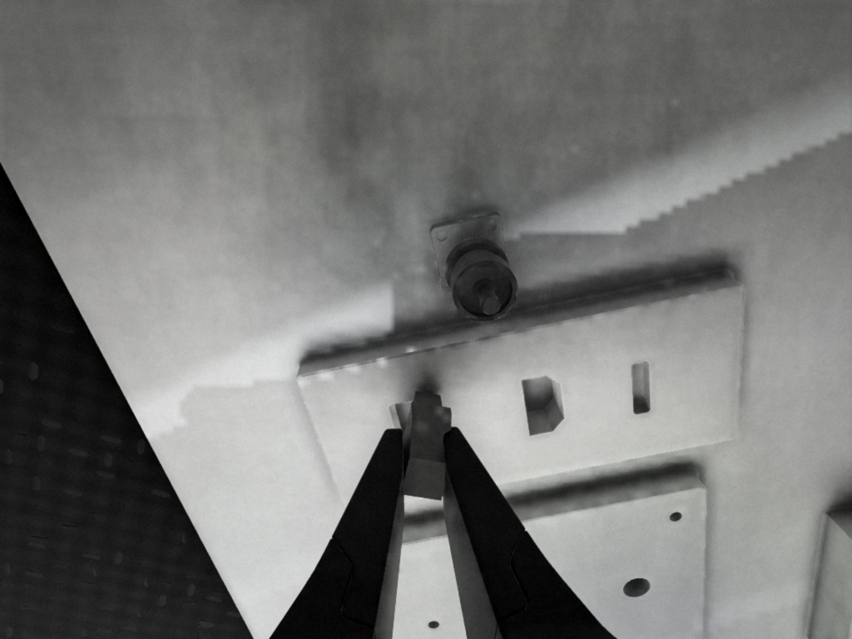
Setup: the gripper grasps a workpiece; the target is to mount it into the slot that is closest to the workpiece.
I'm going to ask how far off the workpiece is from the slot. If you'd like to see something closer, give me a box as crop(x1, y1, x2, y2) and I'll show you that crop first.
crop(320, 350, 510, 540)
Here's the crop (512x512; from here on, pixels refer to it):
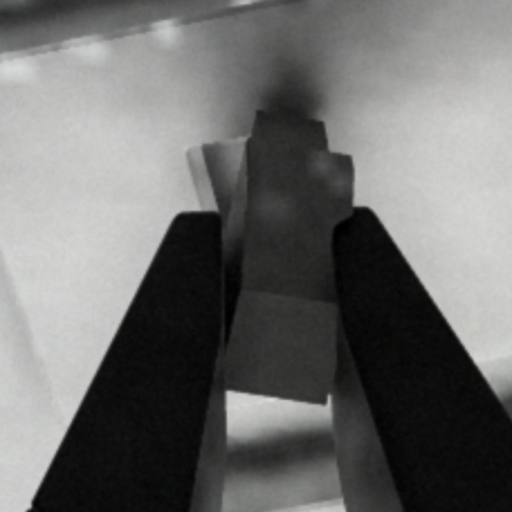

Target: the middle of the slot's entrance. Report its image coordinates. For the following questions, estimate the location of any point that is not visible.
[242, 220]

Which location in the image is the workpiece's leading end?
[271, 198]

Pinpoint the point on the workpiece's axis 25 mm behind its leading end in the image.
[283, 344]

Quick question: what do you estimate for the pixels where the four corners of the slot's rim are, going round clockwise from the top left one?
[184, 149], [259, 134], [297, 287], [227, 300]

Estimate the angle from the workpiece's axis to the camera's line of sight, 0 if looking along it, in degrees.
28°

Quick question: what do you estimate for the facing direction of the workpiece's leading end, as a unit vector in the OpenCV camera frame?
[-0.05, -0.30, 0.95]

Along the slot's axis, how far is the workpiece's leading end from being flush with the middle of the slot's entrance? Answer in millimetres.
2.9 mm

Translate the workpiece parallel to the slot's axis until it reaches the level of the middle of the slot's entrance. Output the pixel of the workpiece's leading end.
[270, 181]

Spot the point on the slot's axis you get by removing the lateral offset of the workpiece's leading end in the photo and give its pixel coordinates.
[243, 237]

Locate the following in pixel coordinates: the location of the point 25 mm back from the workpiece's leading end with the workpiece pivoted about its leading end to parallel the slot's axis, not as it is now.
[282, 377]

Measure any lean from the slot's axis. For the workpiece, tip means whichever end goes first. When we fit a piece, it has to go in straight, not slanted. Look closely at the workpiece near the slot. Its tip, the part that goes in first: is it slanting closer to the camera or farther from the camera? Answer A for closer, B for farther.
B

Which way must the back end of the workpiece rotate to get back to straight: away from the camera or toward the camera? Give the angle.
Away from the camera, 8°

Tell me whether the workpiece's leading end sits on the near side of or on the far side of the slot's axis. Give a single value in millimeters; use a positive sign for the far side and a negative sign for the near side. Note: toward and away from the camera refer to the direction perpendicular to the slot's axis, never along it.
-4.6

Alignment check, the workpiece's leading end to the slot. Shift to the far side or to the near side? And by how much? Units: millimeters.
far side, 4.6 mm

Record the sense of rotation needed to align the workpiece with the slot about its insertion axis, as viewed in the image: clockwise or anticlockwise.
anticlockwise

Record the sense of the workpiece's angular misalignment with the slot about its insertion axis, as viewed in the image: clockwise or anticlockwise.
clockwise

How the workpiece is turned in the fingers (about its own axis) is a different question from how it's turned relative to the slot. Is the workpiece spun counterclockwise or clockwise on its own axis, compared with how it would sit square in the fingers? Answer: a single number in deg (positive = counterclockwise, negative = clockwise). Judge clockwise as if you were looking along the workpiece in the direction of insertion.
-13
